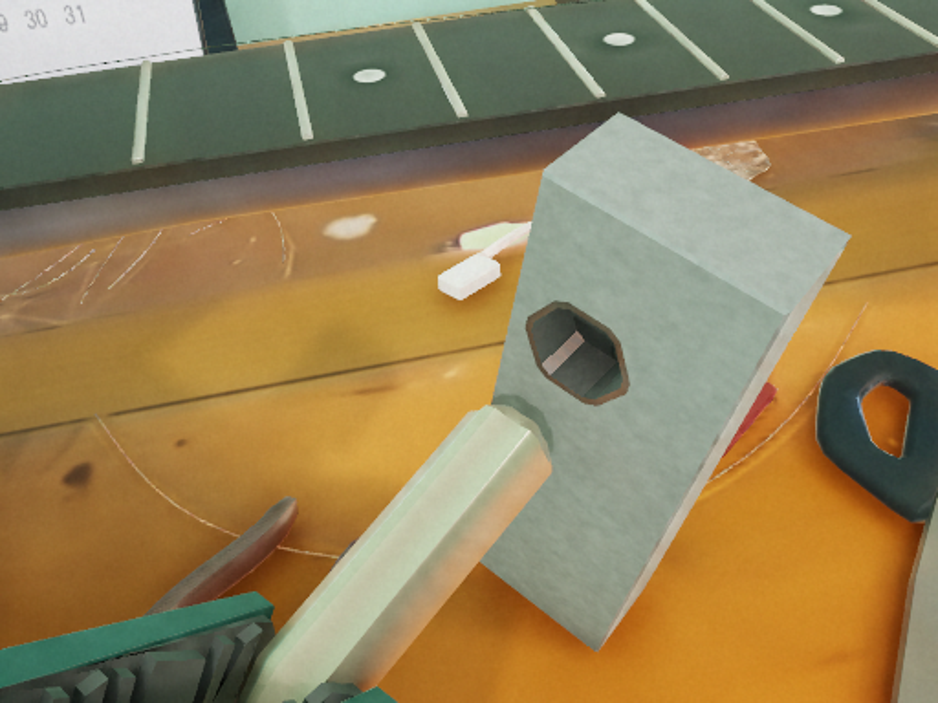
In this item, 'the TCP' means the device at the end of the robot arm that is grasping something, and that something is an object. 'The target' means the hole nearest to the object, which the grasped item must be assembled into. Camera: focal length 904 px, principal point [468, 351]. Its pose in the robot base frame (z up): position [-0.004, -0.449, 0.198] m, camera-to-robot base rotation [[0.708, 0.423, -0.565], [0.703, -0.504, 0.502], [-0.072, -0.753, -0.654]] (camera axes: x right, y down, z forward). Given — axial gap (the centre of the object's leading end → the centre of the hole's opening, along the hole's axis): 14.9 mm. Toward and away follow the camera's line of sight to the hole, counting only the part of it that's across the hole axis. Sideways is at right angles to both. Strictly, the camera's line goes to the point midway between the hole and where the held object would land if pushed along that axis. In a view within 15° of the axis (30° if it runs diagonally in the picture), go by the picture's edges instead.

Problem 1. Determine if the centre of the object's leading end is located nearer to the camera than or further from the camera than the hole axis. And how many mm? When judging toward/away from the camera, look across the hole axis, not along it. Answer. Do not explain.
4.2 mm further

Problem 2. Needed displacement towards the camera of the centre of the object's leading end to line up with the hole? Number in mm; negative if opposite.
4.2

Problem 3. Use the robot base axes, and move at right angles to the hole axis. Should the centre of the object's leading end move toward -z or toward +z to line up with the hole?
+z

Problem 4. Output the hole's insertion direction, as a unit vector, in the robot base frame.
[-0.12, 0.99, 0.00]

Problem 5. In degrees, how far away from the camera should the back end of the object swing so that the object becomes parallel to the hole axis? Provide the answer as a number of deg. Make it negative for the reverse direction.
-9

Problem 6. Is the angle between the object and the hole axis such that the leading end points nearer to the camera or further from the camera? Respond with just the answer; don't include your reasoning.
Nearer

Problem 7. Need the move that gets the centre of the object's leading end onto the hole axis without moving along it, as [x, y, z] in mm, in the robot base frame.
[0.5, 0.1, 4.6]

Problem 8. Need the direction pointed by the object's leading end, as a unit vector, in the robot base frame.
[-0.10, 0.98, 0.17]
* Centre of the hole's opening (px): [576, 354]
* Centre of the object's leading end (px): [521, 428]
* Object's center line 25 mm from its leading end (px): [420, 549]
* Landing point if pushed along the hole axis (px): [573, 374]
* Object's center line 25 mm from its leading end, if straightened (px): [417, 534]
